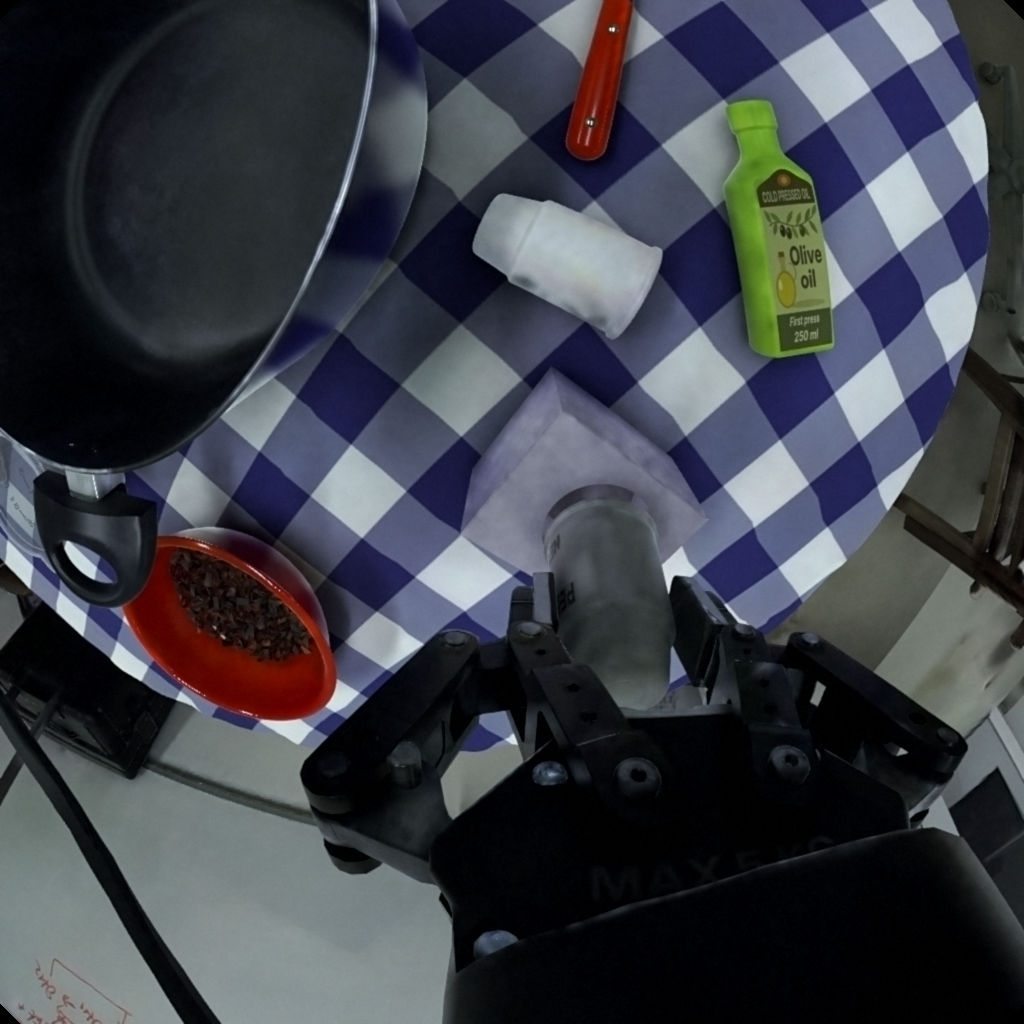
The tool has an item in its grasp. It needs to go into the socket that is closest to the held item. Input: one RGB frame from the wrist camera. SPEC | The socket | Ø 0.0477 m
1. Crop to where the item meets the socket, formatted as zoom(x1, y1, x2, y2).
zoom(320, 450, 690, 820)
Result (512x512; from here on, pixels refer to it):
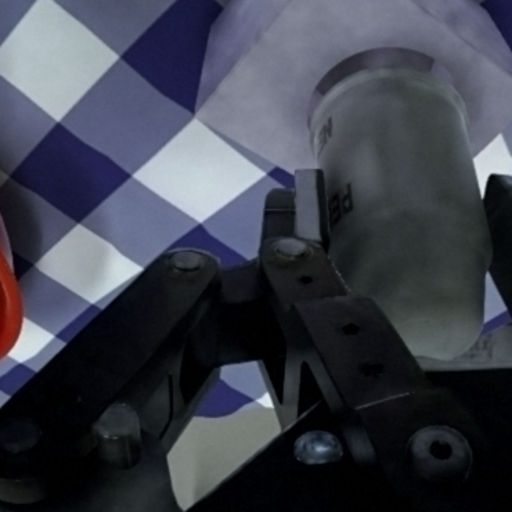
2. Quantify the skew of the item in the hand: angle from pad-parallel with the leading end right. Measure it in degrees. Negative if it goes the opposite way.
0
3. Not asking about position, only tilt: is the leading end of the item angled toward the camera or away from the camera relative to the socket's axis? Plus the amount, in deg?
Toward, 2°
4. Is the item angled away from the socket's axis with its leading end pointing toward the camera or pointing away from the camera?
Toward
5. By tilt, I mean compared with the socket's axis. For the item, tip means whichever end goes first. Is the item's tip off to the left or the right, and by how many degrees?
The right, 3°
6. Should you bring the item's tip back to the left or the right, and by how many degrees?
The left, 3°
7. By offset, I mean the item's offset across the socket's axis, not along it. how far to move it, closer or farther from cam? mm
farther, 4.4 mm
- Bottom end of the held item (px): x=389, y=131
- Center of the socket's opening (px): x=384, y=115
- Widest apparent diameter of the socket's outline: 154 px
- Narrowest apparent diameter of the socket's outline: 127 px
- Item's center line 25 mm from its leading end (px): x=398, y=191
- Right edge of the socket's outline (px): x=459, y=97
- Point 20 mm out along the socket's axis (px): x=393, y=155
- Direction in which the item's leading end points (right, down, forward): [0.05, -0.56, 0.82]
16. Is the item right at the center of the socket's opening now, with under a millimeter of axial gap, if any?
No
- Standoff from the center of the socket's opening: 14.5 mm
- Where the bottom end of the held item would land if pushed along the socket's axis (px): x=382, y=104
